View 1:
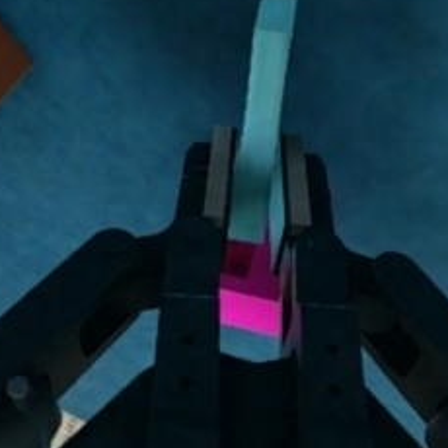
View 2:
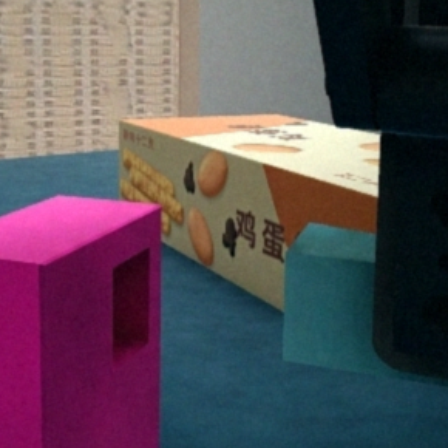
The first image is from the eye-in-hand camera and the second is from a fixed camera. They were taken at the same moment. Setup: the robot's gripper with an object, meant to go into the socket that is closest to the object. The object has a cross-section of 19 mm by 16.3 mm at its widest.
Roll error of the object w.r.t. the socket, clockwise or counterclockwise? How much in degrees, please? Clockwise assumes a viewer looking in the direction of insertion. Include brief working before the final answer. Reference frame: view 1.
Across its leading end, its midline runs from (216, 214) to (266, 221)
Matched to the socket, that would run from (217, 212) to (265, 223)
So it's rolled about 5° counterclockwise
=> counterclockwise, 5°
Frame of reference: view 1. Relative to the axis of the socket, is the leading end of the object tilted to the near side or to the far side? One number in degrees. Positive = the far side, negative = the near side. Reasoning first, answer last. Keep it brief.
Leading end at (241, 218)
50 mm back along its center line: (257, 95)
If it were straight, that would be at (256, 97)
The difference has a component of 1.5 px to the far side
At about 2.25 px/mm, that's 1.5 / 2.25 = 0.7 mm
Its back end leans asin(0.7 / 50) = 1° that way, so its leading end points to the near side
=> -1
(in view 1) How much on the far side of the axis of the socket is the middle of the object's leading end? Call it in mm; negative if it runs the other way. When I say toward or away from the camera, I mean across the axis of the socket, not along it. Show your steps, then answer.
View 1: leading end at (241, 218), socket at (230, 253)
View 2: leading end at (296, 289), socket at (131, 307)
Let g be the gap along the axis, d the offset away from view 1's camera, and s the offset to the right in view 1
s ≈ 2.6 mm
In view 1 it looks 11.9 mm out along the axis: 0.6 g + 0.8 d - 0.01 s = 11.9
In view 2 it looks 27.4 mm out along the axis: 0.92 g + 0.18 d - 0.34 s = 27.4
Solving: g = 32.6 mm, d = -9.6 mm
=> -9.6
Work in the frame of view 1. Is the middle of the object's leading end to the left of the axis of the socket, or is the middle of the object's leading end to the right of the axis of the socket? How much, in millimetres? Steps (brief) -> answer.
Leading end at (241, 218), socket at (230, 253)
Gap along the axis ≈ 32.4 mm
Pushed straight in, it lands at (235, 273)
Its miss has a component of 6.8 px right
Scale that way ≈ 2.67 px/mm
Offset = 6.8 / 2.67 = 2.5 mm
=> right, 2.5 mm
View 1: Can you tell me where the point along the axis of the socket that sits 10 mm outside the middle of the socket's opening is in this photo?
(232, 237)
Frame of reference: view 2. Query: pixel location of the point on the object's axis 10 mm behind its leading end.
(355, 297)
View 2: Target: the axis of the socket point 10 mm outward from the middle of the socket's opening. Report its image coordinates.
(181, 314)
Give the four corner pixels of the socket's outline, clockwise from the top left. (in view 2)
(112, 268), (149, 246), (148, 342), (112, 372)
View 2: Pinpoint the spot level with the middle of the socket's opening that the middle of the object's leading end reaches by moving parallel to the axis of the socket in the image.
(123, 268)
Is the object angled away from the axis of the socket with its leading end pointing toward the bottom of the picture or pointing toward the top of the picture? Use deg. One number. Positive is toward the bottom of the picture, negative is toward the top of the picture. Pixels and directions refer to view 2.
-1
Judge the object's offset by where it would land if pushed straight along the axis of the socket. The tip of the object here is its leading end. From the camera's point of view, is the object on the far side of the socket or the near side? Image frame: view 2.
The near side
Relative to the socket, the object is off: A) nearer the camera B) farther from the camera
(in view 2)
A
